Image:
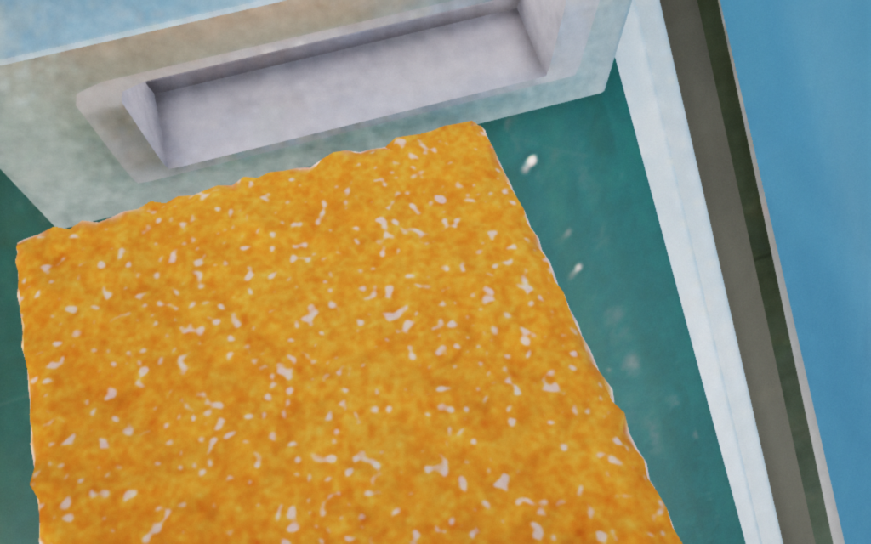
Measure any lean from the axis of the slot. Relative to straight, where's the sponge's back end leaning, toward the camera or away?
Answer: It's leaning toward the camera.
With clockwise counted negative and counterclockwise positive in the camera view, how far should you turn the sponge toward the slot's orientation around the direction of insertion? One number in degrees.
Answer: +2°
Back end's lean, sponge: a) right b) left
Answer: a
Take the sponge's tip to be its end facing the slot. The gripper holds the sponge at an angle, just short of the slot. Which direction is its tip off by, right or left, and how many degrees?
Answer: Left, 2 degrees
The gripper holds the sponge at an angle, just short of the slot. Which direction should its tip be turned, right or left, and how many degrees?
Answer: Right, 2 degrees
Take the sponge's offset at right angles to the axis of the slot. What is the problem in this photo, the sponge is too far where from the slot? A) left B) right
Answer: A
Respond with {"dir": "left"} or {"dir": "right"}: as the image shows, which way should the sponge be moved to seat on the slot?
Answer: {"dir": "right"}
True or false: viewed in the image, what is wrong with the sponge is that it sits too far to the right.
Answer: False
